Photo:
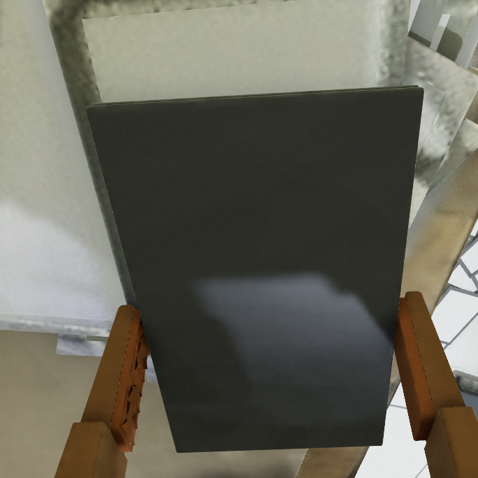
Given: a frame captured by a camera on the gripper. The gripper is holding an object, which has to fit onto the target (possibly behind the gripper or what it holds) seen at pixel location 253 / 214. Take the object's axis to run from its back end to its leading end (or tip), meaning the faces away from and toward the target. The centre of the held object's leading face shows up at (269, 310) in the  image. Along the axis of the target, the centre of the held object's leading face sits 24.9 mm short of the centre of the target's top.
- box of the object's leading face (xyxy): [88, 83, 421, 445]
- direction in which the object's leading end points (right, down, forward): [0.00, -0.59, 0.81]
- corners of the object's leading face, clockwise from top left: (88, 103), (421, 83), (381, 438), (177, 445)
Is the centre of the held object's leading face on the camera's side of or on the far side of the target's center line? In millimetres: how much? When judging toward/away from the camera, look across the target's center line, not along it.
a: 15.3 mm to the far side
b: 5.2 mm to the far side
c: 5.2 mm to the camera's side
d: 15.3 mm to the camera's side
a
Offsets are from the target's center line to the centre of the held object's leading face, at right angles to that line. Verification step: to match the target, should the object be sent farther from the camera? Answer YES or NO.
NO
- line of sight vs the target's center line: 29.0°
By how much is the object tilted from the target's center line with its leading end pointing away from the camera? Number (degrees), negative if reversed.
-0.2
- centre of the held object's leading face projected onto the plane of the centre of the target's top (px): (258, 258)
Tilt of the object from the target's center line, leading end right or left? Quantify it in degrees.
7.7° right
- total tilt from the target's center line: 7.7°
